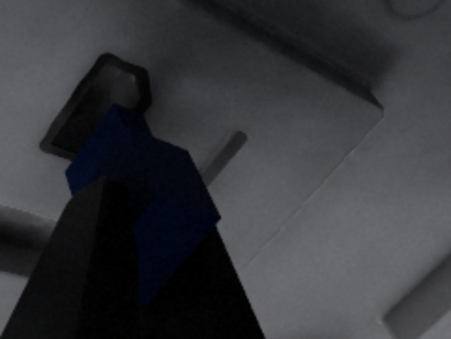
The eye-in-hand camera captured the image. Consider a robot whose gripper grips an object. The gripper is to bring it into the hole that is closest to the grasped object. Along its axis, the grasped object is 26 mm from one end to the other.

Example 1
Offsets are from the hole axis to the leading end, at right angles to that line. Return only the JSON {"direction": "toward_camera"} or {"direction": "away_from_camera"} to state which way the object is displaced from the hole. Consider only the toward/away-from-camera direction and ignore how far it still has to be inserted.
{"direction": "away_from_camera"}
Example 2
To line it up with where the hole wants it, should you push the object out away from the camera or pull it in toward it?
Pull in
